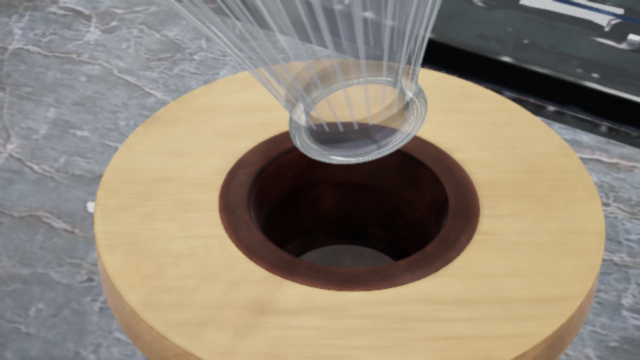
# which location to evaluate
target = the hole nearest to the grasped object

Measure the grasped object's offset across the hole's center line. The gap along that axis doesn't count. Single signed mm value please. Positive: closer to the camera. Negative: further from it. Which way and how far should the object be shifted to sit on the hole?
14.6
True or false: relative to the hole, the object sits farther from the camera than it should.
True
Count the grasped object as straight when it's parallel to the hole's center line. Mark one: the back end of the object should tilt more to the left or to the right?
right
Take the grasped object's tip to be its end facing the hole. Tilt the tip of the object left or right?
Left
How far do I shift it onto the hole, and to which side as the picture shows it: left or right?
1.5 mm to the left
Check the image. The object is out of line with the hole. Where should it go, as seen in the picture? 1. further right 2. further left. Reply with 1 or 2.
2
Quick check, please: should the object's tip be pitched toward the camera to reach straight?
Yes
